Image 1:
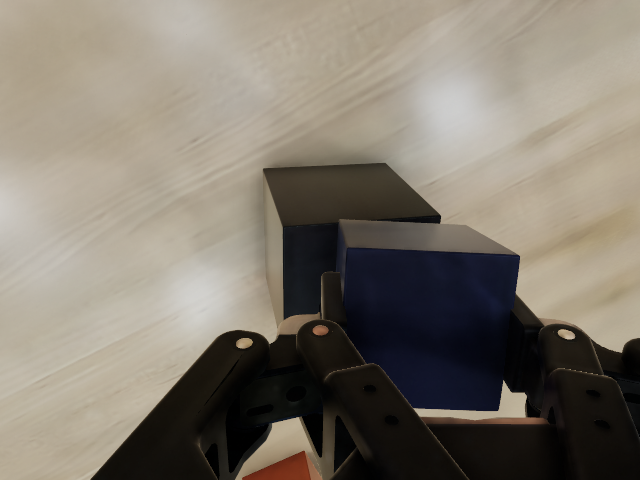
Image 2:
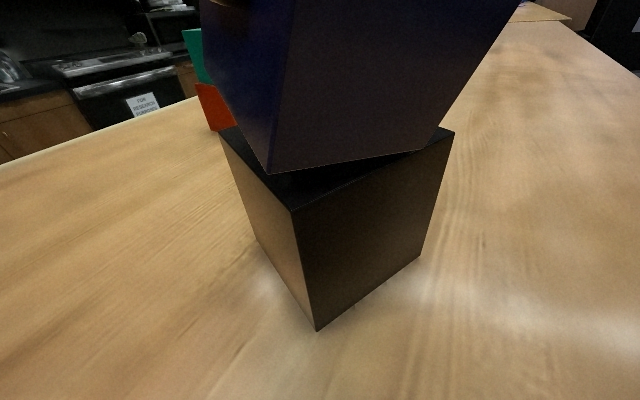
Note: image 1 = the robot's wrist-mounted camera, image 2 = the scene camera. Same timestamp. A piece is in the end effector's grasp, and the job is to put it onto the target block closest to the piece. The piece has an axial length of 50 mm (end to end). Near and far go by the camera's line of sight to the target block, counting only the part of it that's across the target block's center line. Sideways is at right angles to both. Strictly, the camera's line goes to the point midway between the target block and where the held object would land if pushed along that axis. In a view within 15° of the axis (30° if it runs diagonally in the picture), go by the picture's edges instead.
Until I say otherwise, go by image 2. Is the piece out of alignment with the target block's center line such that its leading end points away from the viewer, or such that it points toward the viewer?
Away
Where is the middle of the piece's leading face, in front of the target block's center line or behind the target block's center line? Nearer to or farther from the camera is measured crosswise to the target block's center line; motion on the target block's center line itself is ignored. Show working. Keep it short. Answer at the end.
Image 2: leading end at (313, 109), target block at (324, 130)
Image 1: leading end at (397, 283), target block at (359, 290)
Let g be the gap along the axis, d the offset away from image 2's camera, and s the offset to the right in image 2
s ≈ -3.2 mm
In image 2 it looks 6.4 mm out along the axis: 0.92 g + 0.39 d + 0.01 s = 6.4
In image 1 it looks 14.6 mm across the axis (right is positive): -0.85 d - 0.52 s = 14.6
Solving: g = 13.4 mm, d = -15.2 mm
Final answer: In front
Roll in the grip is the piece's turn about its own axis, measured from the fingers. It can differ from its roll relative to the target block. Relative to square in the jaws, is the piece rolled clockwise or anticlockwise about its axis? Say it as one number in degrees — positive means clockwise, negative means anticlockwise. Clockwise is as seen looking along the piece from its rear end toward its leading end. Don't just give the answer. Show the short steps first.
Across its leading end, its midline runs from (228, 111) to (373, 107)
Square in the fingers, that would run from (229, 112) to (372, 106)
So it's rolled about 2° clockwise
Final answer: 2
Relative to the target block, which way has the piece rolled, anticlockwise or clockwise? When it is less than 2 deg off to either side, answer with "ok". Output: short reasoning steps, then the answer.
Across its leading end, its midline runs from (228, 111) to (373, 107)
Matched to the target block, that would run from (230, 113) to (371, 106)
So it's rolled about 3° clockwise
Final answer: Clockwise
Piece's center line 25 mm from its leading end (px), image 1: (409, 304)
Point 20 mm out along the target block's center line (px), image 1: (374, 318)
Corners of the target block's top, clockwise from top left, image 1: (281, 226), (442, 215), (422, 341), (283, 359)
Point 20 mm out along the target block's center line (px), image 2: (321, 72)
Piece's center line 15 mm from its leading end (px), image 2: (327, 54)
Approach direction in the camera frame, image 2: [0.07, 0.77, 0.63]
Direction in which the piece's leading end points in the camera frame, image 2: [-0.25, 0.68, 0.69]
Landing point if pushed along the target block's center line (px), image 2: (317, 149)
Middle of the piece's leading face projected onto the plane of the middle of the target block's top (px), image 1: (386, 265)
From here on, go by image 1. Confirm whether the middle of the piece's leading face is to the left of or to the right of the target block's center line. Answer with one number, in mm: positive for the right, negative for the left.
14.9
